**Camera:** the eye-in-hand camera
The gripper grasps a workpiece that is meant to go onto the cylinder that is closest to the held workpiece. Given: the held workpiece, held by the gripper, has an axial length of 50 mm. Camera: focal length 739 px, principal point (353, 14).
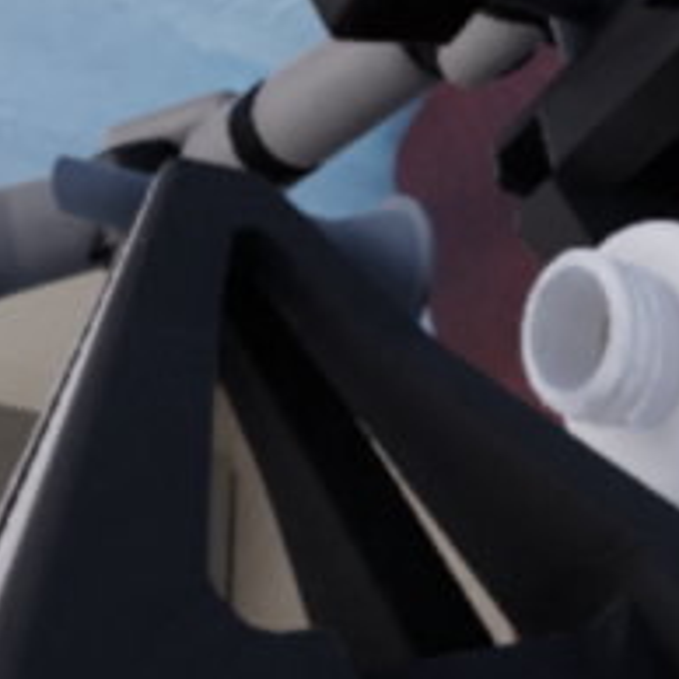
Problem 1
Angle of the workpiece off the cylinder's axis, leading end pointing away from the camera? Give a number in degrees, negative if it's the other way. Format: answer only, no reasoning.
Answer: 5
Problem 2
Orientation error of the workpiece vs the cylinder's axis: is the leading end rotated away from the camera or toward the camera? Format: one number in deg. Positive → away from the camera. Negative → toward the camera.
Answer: 5
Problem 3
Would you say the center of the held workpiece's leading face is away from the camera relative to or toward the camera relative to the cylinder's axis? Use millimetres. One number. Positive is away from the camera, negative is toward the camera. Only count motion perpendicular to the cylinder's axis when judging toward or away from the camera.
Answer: 0.2
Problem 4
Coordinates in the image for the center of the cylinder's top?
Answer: (567, 326)
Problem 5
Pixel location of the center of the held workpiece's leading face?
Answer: (389, 273)
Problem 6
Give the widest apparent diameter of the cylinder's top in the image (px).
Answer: 169 px
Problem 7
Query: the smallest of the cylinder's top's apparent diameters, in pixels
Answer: 104 px
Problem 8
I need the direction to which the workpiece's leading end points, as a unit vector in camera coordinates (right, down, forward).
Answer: [0.86, 0.36, 0.37]
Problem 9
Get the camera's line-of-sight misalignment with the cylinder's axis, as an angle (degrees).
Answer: 51°
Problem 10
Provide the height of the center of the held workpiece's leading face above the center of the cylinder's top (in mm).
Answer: 32.1 mm
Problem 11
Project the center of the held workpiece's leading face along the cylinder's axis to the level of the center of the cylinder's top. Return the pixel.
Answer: (566, 329)
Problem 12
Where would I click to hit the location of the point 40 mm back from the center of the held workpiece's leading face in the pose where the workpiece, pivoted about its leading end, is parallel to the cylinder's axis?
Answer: (123, 189)
